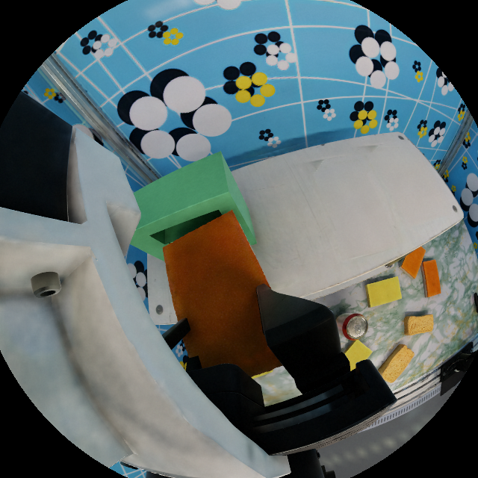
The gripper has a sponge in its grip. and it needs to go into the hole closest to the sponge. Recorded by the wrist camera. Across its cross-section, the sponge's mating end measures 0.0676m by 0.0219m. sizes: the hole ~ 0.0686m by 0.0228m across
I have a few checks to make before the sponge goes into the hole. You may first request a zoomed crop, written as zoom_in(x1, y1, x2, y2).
zoom_in(30, 150, 300, 420)
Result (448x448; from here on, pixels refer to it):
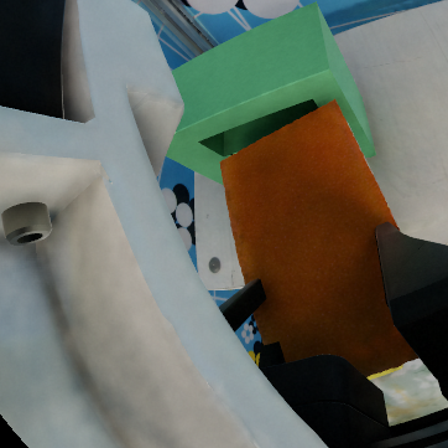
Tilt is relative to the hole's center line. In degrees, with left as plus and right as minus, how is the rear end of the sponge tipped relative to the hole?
-10°
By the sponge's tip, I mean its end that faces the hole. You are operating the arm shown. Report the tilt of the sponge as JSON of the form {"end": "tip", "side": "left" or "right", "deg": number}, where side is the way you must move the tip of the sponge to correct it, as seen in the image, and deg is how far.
{"end": "tip", "side": "right", "deg": 10}
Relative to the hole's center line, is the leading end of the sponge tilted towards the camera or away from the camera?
away
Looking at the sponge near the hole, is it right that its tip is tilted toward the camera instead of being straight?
No
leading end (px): (283, 140)
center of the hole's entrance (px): (260, 131)
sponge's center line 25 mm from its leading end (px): (296, 182)
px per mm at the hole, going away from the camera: 1.0
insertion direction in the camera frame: [-0.18, -0.88, 0.45]
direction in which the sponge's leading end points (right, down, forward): [-0.36, -0.80, 0.49]
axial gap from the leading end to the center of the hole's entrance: 7.2 mm
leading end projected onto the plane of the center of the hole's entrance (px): (282, 128)
